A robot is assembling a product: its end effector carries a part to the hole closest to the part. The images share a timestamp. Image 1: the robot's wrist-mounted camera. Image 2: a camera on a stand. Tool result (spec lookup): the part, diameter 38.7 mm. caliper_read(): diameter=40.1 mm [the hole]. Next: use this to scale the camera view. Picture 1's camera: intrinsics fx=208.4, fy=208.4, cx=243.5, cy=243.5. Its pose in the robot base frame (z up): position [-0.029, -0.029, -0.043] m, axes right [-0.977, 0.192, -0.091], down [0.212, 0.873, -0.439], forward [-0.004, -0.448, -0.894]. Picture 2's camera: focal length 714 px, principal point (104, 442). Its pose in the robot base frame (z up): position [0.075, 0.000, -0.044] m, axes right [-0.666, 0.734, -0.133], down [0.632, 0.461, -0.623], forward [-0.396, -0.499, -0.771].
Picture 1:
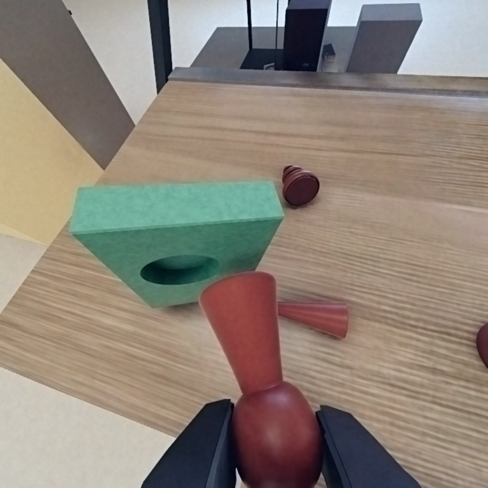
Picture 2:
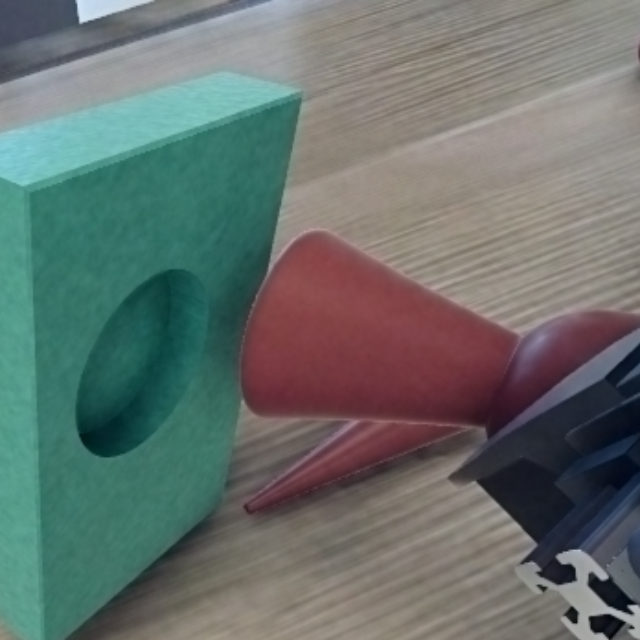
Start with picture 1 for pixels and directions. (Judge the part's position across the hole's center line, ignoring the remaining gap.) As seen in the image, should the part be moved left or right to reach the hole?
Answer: Left
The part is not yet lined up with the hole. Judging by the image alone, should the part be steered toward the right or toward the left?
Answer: Toward the left
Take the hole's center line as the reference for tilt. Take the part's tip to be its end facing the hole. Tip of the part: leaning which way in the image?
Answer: Left
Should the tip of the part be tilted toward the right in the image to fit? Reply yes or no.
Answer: yes
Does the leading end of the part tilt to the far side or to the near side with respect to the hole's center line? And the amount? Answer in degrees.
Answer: far side, 6 degrees
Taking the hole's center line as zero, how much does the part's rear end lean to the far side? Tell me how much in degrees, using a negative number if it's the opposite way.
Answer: -6
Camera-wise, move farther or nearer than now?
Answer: Farther
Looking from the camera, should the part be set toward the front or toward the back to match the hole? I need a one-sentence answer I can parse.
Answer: It should be set toward the back.
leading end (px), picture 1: (237, 288)
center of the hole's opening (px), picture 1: (183, 271)
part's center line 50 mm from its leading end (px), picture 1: (270, 412)
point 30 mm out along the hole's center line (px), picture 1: (187, 333)
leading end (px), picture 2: (284, 324)
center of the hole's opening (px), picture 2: (146, 367)
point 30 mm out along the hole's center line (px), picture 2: (276, 437)
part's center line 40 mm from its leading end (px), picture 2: (492, 385)
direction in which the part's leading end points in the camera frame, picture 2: [-0.77, -0.35, 0.53]
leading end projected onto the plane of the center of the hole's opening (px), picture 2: (226, 298)
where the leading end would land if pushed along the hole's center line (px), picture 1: (232, 262)
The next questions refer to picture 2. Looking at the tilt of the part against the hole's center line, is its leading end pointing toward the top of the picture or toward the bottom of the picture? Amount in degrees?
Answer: down, 7 degrees
